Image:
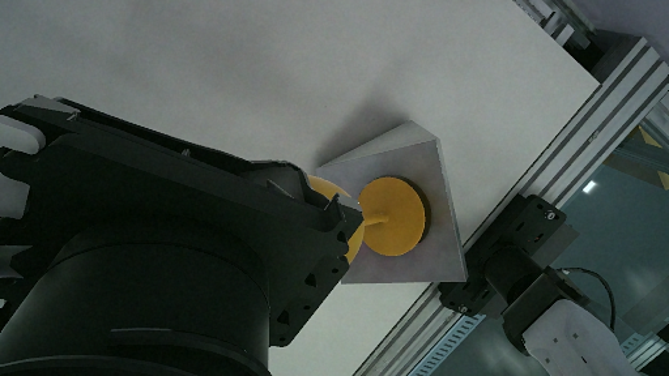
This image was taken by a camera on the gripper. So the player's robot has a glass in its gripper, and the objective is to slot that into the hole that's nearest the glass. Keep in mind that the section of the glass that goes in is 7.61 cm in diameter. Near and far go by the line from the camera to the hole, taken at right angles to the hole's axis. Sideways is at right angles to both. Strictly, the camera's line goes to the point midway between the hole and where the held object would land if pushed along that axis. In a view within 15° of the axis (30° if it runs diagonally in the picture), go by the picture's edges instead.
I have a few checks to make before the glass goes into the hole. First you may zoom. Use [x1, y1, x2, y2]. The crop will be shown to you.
[310, 140, 470, 300]
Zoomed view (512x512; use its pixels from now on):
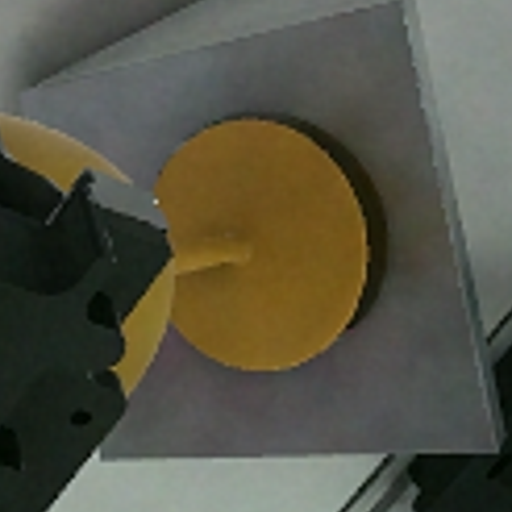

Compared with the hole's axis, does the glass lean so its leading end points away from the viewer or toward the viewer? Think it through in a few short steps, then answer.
Leading end at (249, 244)
30 mm back along its center line: (196, 253)
If it were straight, that would be at (211, 267)
The difference has a component of 6.7 px away from the viewer
At about 3.17 px/mm, that's 6.7 / 3.17 = 2.1 mm
Its back end leans asin(2.1 / 30) = 4° that way, so its leading end points toward the viewer
Answer: Toward

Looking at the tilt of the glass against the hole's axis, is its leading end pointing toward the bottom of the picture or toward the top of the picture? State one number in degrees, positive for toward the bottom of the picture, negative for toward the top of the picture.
10
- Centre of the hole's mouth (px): (261, 235)
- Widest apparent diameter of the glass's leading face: 251 px
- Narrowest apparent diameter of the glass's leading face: 218 px
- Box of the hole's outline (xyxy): [148, 110, 389, 357]
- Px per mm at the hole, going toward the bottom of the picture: 3.2
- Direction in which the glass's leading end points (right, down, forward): [0.63, -0.02, 0.78]

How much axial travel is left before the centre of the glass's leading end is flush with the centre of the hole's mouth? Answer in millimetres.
Hard to tell at this size: probably 3 to 38 mm. A closer look would settle it.
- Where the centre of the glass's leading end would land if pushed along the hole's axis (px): (262, 237)
